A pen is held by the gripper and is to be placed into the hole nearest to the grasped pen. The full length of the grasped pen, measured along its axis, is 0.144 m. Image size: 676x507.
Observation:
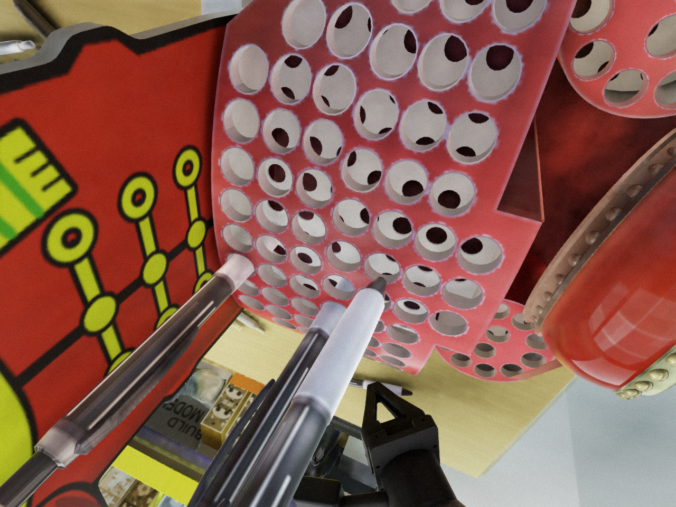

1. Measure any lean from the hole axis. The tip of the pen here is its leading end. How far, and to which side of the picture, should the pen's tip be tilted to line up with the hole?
3° to the left
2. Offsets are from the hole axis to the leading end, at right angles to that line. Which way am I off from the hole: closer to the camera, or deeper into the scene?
Deeper into the scene.
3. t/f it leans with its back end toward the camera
true
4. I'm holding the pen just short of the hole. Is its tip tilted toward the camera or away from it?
Away from the camera.
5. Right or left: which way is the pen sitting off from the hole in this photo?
right
